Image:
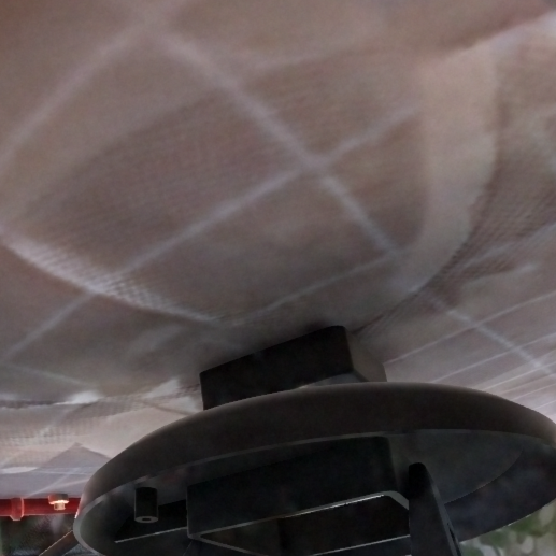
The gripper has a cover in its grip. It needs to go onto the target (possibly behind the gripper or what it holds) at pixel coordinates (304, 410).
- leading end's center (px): [316, 484]
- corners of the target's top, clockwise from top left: [198, 418], [351, 368], [396, 405], [271, 440]
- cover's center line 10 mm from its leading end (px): [321, 520]
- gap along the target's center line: 24.5 mm
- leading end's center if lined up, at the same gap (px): [320, 490]
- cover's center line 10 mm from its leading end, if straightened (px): [323, 520]
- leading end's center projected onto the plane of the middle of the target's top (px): [300, 398]

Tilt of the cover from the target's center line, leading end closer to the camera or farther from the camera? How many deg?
9° farther

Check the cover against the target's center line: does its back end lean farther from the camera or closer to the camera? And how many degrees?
9° closer

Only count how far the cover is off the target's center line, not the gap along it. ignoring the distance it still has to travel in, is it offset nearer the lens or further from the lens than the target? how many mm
nearer the lens, 13.2 mm

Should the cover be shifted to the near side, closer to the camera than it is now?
No

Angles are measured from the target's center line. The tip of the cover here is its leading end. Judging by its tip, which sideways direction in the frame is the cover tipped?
Right

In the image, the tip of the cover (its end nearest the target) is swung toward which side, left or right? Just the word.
right
